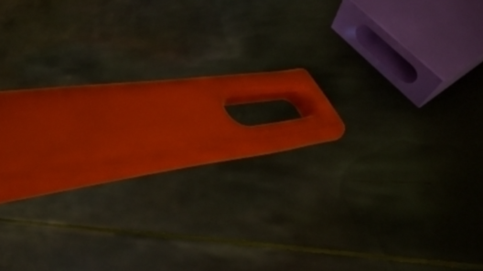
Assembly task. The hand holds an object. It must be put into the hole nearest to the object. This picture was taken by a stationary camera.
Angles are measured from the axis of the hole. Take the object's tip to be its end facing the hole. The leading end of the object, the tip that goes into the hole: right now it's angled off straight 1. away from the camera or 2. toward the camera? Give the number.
1

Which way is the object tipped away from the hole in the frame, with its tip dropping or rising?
dropping

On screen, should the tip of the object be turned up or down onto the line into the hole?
up

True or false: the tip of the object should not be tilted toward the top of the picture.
False

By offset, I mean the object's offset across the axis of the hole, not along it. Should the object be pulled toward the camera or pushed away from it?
pushed
